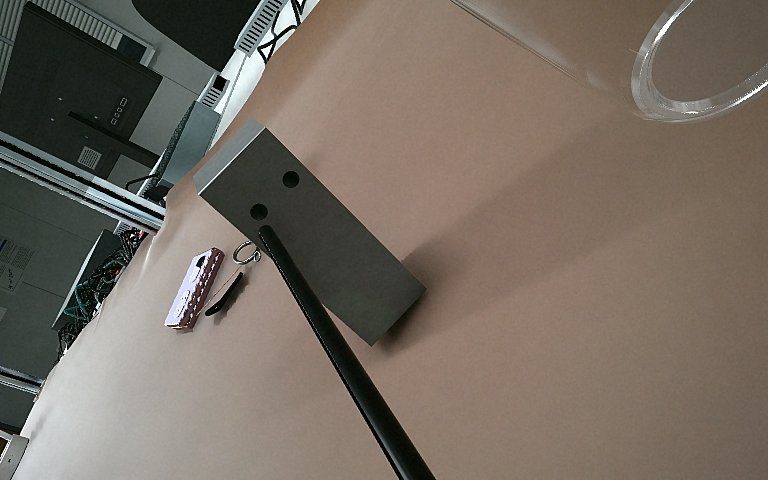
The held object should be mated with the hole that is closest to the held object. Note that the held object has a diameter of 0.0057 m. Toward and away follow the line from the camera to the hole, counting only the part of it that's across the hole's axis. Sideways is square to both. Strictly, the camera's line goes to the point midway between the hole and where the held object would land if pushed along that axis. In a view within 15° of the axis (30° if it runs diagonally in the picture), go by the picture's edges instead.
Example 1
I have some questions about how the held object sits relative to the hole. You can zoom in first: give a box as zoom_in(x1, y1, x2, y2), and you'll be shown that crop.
zoom_in(210, 190, 310, 290)
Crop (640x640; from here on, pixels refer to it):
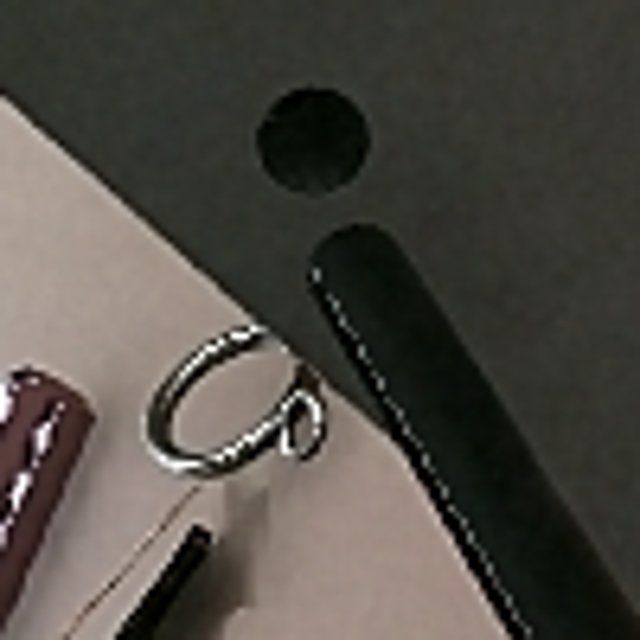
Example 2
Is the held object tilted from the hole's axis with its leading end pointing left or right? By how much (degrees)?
0 deg
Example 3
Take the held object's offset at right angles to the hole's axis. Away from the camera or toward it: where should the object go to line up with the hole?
Toward it
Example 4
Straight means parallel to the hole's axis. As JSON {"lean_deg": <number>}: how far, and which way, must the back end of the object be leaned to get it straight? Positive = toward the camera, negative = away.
{"lean_deg": 6}
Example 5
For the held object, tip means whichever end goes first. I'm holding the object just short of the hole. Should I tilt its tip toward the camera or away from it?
Away from the camera.
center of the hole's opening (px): [313, 141]
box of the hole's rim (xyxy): [257, 87, 368, 194]
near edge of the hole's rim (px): [284, 94]
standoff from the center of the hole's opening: 26.3 mm
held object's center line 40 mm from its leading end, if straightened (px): [485, 485]
